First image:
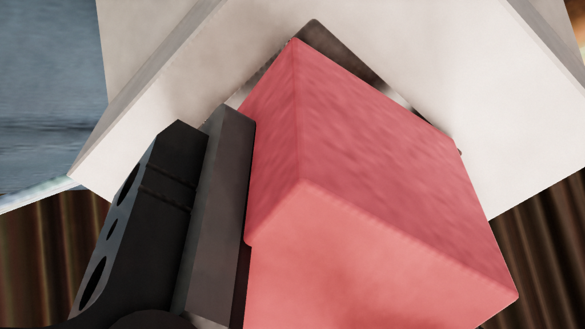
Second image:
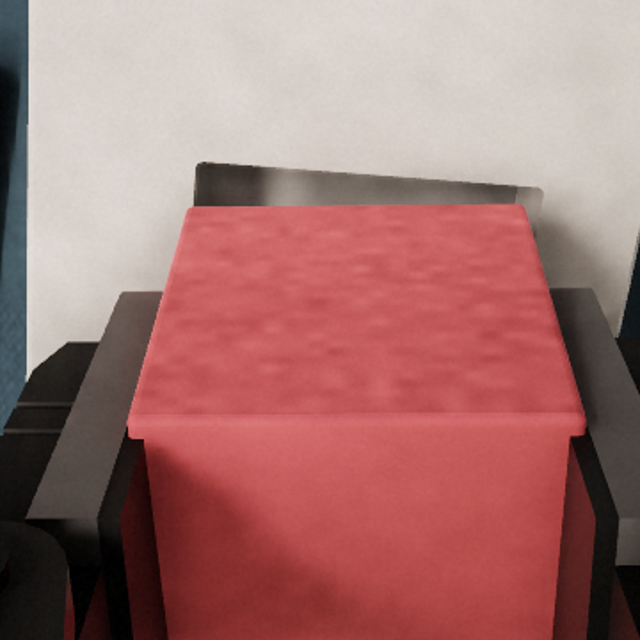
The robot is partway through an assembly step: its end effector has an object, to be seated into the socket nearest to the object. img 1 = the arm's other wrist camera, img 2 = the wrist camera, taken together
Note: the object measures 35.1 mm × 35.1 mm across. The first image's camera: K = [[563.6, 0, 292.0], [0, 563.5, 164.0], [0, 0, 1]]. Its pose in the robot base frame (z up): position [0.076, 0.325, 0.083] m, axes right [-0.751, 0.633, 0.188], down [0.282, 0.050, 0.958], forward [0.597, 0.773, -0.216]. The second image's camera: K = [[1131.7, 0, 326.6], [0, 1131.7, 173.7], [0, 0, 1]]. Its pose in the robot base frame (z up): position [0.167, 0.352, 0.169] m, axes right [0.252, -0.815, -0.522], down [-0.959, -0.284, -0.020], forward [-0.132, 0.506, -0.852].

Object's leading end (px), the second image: [356, 343]
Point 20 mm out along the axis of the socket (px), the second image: [368, 431]
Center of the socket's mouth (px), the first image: [316, 151]
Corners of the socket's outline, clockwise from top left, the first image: [176, 148], [313, 16], [464, 153], [319, 248]
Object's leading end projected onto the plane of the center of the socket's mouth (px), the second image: [354, 331]
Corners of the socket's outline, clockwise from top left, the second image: [195, 161], [544, 187], [492, 478], [176, 460]
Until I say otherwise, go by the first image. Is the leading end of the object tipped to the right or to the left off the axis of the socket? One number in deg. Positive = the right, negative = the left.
-6
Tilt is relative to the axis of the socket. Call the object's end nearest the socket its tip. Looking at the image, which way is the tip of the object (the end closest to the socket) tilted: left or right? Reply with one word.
left
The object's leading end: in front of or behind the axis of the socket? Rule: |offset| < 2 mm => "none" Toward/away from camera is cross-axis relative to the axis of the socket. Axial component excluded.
none
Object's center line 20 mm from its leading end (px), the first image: [323, 239]
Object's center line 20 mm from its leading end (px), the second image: [357, 466]
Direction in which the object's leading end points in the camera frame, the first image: [-0.02, -0.62, 0.79]
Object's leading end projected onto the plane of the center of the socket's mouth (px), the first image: [317, 149]
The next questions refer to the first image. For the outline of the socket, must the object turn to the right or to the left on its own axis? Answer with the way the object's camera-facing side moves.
Right
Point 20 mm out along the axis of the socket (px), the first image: [309, 229]
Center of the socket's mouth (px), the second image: [353, 329]
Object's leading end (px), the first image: [316, 159]
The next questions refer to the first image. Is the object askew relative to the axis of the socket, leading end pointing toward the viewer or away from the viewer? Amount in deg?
2 degrees away
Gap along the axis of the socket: 2.7 mm
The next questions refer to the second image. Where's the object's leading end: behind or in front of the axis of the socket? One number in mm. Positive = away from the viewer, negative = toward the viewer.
0.3
